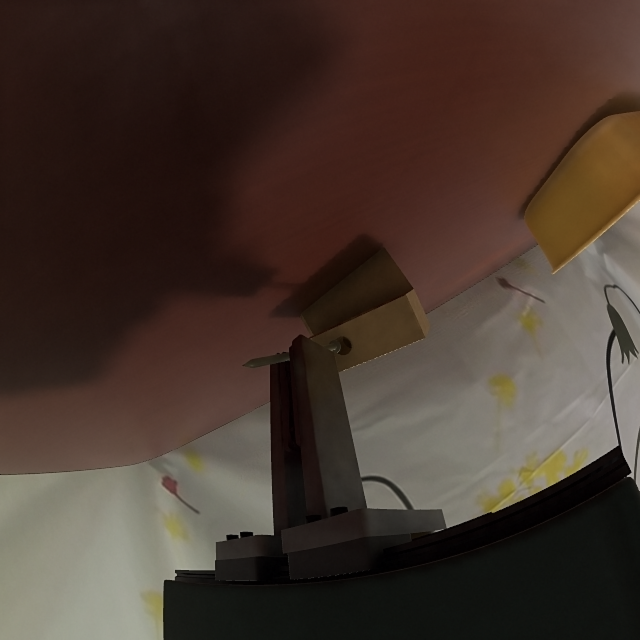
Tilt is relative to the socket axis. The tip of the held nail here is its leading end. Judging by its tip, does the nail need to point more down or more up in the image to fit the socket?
up

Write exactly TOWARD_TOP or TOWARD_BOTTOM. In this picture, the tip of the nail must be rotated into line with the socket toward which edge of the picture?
TOWARD_TOP

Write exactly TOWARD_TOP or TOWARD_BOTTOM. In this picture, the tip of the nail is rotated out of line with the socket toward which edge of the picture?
TOWARD_BOTTOM

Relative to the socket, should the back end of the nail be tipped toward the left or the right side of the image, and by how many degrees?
Toward the right side, 8 degrees

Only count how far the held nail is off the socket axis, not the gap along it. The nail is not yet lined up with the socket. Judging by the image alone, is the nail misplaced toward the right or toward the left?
Toward the left

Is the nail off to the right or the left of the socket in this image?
The left

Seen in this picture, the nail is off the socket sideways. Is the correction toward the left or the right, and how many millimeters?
Toward the right, 3 mm
